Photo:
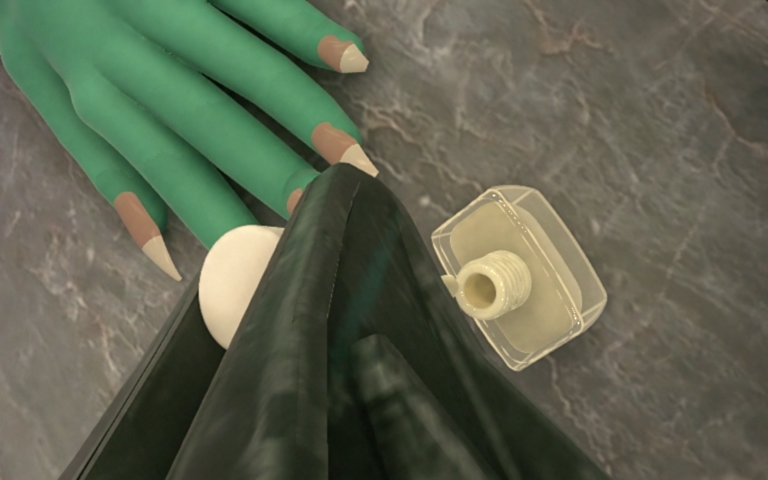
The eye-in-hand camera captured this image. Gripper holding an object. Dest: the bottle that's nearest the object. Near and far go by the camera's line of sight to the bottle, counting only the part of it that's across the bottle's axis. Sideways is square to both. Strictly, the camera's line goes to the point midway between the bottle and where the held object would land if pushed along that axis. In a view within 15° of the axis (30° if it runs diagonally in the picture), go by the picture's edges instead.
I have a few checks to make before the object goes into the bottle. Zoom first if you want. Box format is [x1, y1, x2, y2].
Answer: [420, 230, 520, 330]
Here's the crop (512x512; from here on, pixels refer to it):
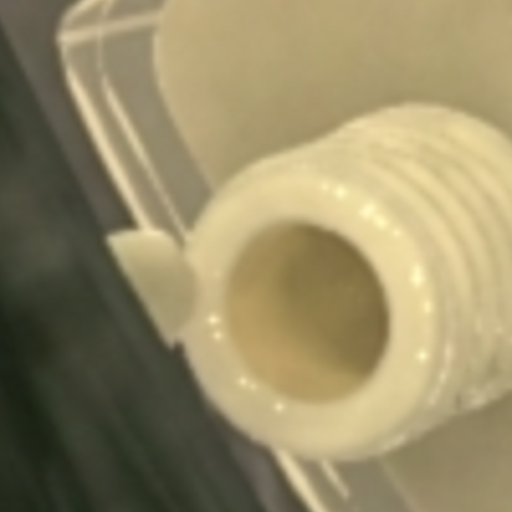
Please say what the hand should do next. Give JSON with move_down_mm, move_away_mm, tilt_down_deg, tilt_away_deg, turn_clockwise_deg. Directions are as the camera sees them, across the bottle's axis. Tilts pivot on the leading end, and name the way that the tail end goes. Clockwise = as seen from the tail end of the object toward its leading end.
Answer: {"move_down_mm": 2.2, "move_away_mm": -1.3, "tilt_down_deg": 7, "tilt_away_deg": -1, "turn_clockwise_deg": 0}
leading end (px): (180, 294)
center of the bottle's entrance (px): (304, 314)
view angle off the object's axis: 25.0 degrees
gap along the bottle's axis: 7.6 mm
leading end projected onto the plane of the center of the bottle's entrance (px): (253, 269)
